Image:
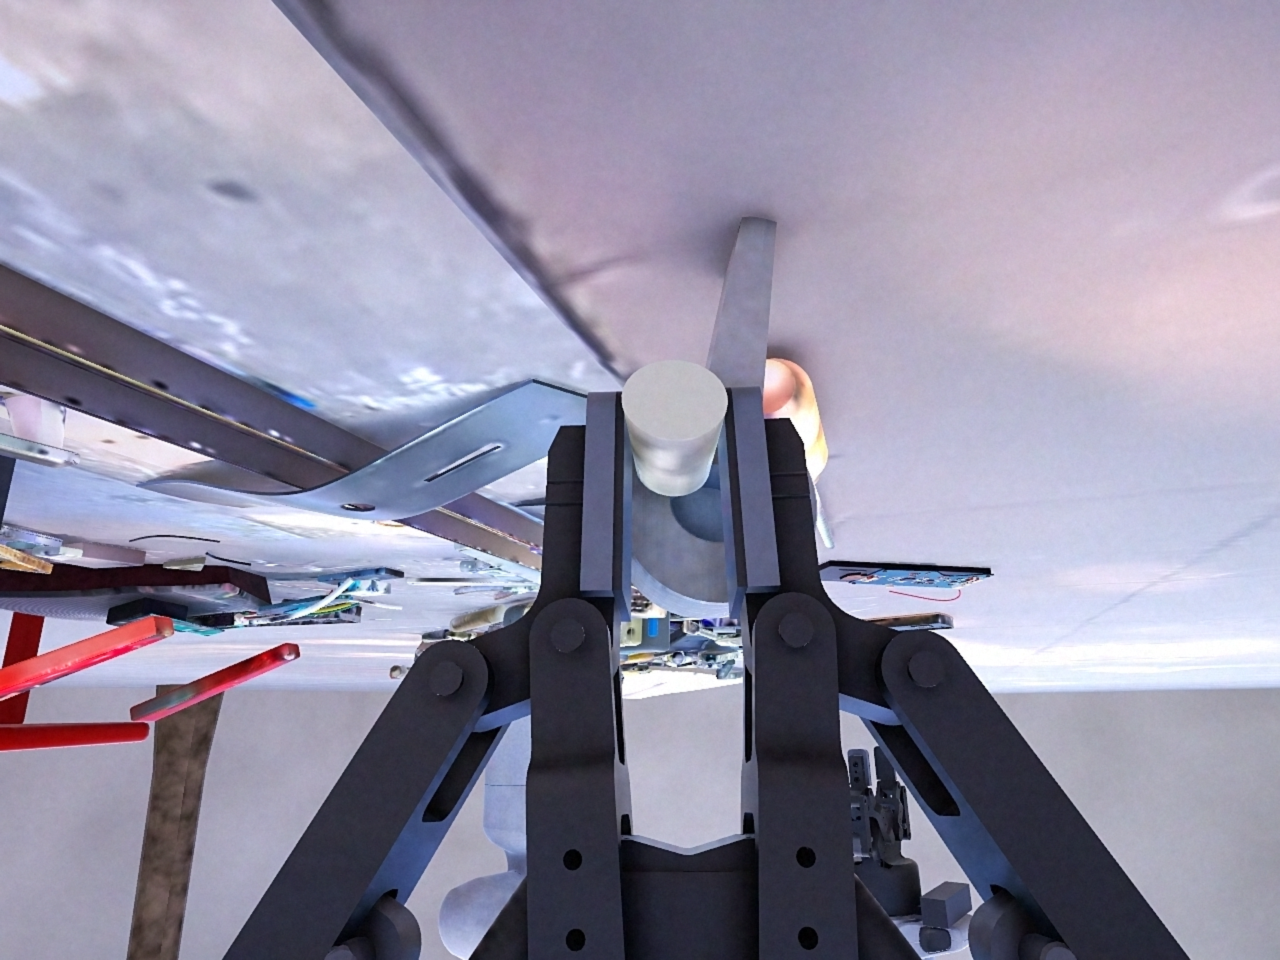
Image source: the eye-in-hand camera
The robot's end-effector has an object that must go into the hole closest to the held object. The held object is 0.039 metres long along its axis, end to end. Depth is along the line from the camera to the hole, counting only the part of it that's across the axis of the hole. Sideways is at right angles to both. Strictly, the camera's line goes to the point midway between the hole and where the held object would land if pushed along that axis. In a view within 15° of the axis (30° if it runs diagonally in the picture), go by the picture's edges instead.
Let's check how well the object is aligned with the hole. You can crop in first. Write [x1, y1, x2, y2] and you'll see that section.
[570, 310, 870, 610]
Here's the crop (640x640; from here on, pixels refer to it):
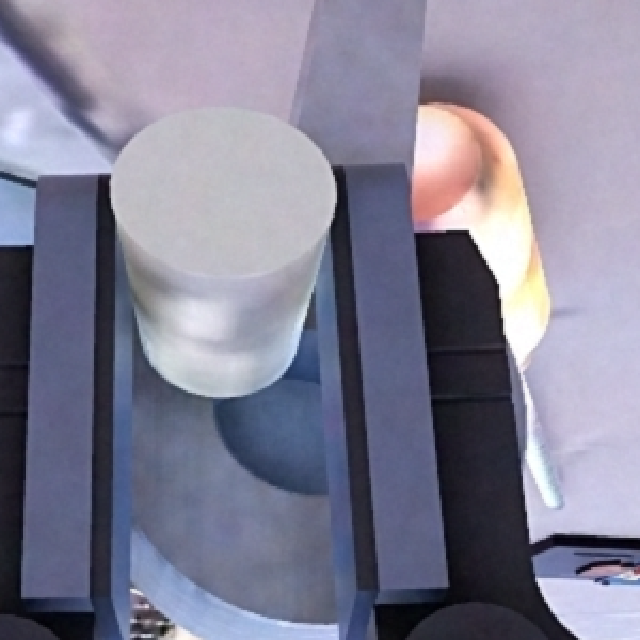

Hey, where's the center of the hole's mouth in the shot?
[315, 411]

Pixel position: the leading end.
[218, 336]

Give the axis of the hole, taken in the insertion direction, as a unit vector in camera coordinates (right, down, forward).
[-0.05, 0.28, 0.96]

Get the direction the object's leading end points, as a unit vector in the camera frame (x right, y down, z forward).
[0.03, 0.28, 0.96]

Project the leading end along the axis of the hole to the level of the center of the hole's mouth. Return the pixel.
[216, 344]

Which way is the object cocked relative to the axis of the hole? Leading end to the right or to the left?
right

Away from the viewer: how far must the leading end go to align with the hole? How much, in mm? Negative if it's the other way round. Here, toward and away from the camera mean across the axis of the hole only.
-2.4

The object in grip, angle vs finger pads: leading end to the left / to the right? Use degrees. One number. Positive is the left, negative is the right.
1

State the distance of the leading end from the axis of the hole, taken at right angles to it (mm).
12.3 mm
